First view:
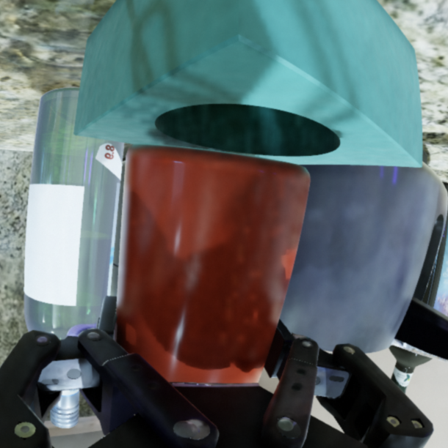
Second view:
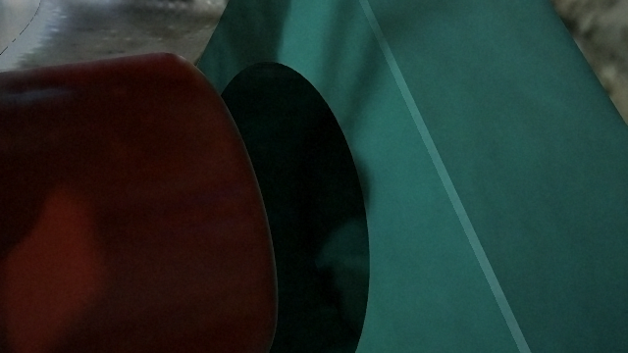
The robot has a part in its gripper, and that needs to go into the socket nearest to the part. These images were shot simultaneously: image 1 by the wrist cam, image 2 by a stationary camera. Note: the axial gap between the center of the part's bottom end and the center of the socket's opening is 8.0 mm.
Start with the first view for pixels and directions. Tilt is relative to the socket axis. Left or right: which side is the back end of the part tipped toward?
Left
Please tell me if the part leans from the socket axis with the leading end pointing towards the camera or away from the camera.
towards
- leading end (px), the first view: [219, 151]
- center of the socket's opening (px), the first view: [247, 135]
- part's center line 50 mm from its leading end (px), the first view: [203, 271]
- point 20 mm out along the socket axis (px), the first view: [243, 185]
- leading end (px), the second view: [210, 212]
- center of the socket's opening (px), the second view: [263, 230]
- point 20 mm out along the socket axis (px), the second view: [175, 242]
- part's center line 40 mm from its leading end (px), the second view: [14, 265]
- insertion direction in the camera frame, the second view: [0.83, -0.06, 0.56]
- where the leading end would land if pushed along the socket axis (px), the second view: [243, 209]
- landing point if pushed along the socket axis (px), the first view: [221, 132]
